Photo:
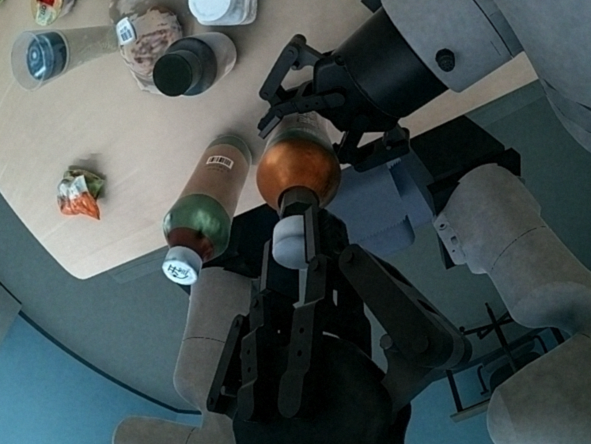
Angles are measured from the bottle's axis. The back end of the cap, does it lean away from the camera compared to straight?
Yes
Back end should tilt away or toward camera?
toward
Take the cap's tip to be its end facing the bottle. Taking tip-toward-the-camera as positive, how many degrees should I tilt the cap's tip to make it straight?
-6.0 degrees
